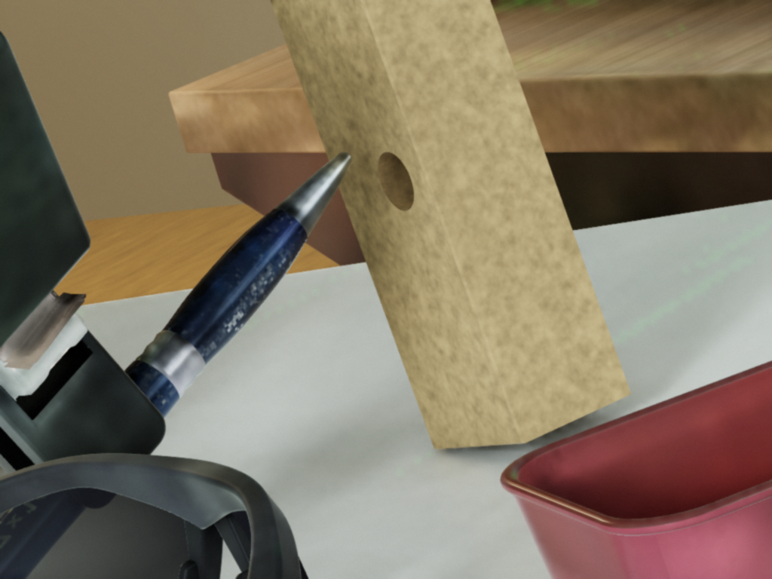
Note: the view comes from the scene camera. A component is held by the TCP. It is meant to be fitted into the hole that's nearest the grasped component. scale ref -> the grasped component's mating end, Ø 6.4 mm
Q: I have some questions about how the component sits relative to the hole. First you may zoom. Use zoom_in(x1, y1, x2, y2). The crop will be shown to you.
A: zoom_in(180, 0, 500, 320)
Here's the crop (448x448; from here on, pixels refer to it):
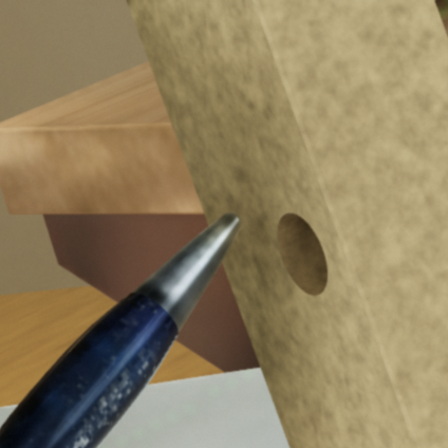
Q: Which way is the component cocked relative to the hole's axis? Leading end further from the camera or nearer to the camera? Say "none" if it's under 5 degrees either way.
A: none
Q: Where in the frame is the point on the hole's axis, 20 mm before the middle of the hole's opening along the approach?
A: [179, 303]
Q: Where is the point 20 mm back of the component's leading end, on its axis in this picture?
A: [147, 321]
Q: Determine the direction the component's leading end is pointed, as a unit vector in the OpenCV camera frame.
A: [0.58, -0.71, 0.40]
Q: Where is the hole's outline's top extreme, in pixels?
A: [286, 213]
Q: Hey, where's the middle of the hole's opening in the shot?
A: [302, 254]
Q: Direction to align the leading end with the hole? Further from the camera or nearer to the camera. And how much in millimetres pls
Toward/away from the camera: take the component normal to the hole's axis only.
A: nearer, 3 mm
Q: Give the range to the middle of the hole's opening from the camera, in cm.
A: 57.6 cm
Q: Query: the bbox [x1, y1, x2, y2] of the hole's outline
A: [277, 212, 327, 295]
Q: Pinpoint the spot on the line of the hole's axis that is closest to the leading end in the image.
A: [265, 269]
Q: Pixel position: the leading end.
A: [235, 217]
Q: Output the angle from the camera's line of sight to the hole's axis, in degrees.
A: 62 degrees
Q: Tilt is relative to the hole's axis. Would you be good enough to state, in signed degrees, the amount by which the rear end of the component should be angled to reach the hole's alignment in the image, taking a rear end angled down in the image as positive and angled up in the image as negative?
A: -25°
